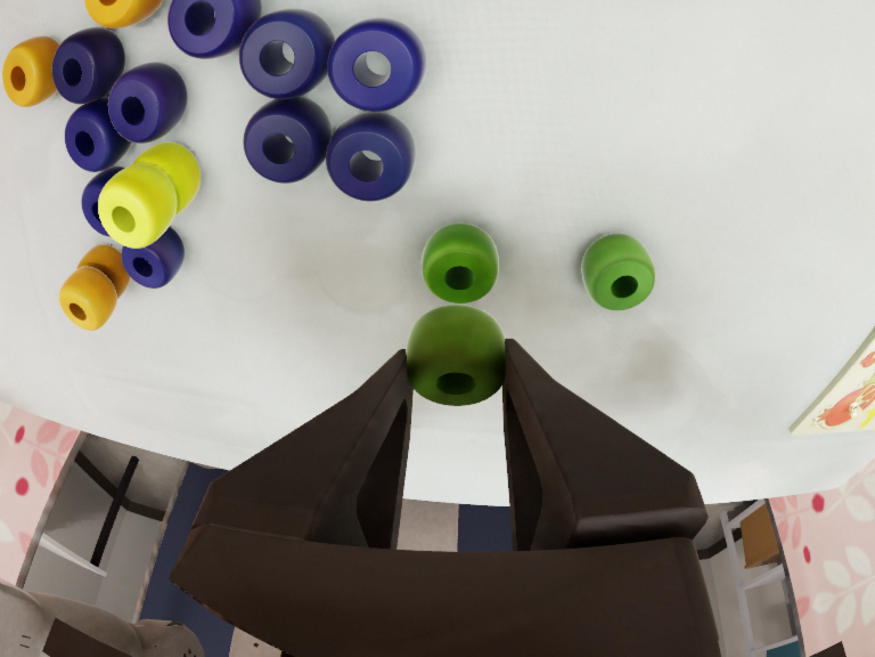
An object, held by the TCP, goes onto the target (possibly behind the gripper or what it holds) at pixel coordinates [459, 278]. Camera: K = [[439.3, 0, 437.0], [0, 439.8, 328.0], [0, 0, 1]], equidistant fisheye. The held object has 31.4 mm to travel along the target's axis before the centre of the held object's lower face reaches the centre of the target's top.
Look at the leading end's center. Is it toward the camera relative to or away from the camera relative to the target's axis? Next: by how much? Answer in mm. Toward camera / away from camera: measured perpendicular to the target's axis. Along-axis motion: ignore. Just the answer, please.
toward, 4.4 mm

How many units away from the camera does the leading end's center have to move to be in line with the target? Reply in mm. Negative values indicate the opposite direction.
4.4

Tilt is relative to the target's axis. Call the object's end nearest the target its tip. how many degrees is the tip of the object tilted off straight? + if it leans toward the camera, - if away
+5°

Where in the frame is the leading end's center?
[456, 331]

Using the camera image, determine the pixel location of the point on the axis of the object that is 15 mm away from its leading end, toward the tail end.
[456, 373]

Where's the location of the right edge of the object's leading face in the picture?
[500, 332]

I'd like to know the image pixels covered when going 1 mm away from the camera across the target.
2.2

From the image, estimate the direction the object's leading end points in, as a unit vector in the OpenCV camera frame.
[0.04, -0.75, 0.66]

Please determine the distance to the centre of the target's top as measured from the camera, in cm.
15.6 cm

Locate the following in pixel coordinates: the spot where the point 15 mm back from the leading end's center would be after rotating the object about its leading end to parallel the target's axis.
[455, 370]
